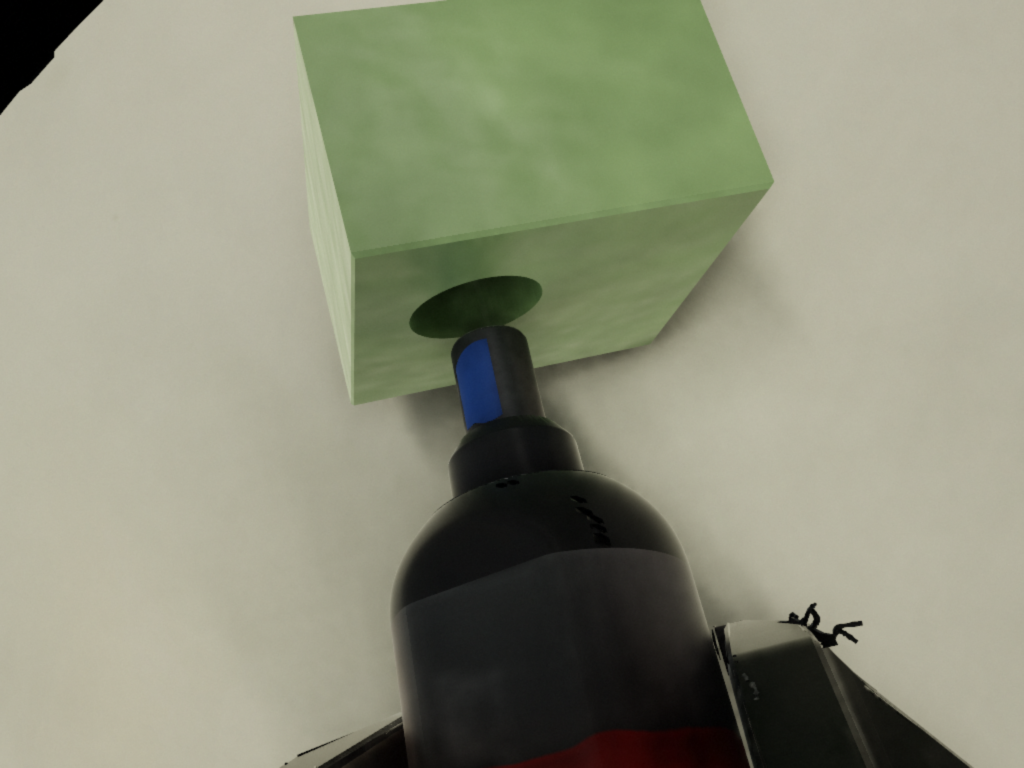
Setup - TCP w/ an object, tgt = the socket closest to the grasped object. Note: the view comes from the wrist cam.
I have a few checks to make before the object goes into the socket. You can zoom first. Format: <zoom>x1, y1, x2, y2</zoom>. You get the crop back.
<zoom>190, 188, 770, 768</zoom>
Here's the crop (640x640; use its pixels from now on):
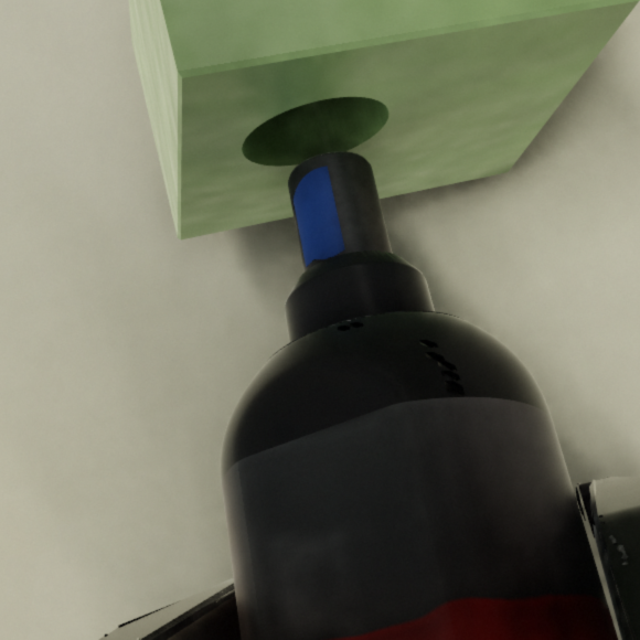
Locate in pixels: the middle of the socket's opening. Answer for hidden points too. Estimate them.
(316, 133)
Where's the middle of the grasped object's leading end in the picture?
(329, 174)
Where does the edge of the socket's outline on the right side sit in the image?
(388, 112)
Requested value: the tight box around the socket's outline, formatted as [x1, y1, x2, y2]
[242, 97, 388, 166]
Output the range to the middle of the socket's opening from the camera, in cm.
12.1 cm
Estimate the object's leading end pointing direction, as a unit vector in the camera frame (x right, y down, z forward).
[-0.19, -0.85, 0.49]
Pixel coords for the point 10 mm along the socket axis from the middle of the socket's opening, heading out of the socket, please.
(338, 212)
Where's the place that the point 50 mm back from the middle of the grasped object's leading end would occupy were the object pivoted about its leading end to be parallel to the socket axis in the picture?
(450, 598)
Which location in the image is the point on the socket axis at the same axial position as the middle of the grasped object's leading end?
(322, 156)
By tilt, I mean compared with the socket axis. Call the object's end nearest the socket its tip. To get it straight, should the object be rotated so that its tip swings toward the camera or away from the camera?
Toward the camera
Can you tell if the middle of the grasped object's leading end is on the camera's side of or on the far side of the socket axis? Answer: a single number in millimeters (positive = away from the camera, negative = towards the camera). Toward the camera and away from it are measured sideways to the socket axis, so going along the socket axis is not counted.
6.6
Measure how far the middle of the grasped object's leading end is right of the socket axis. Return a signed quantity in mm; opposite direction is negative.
0.2
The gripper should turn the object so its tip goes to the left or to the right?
So the tip goes to the left.
